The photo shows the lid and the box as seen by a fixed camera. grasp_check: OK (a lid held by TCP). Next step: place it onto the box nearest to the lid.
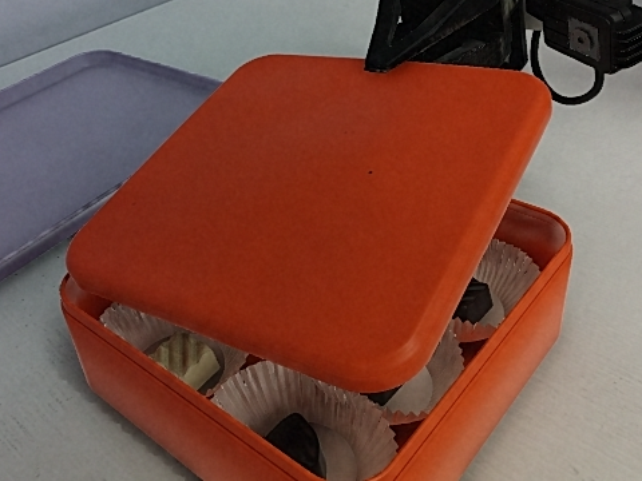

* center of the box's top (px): [311, 254]

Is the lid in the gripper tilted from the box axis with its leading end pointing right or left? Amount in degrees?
10° right

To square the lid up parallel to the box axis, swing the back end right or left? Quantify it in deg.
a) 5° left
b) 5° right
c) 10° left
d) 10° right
d
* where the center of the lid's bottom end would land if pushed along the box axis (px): [311, 222]

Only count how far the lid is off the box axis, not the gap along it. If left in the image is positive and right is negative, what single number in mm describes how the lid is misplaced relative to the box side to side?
-2 mm

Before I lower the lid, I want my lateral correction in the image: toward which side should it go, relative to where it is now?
The left.

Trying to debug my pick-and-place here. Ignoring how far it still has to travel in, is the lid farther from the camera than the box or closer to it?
Farther

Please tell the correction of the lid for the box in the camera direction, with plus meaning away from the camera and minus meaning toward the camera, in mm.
-25 mm

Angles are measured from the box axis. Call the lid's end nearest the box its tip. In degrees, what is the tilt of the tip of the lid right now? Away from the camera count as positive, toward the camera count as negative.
+5°

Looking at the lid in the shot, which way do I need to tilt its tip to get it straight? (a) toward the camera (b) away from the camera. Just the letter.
a

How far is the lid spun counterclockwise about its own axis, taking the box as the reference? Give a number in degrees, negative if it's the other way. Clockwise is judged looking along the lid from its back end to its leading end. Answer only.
8

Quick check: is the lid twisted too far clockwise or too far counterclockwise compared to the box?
counterclockwise
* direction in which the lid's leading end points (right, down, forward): [0.29, 0.76, 0.58]
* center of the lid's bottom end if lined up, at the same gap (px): [307, 214]
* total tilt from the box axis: 11°
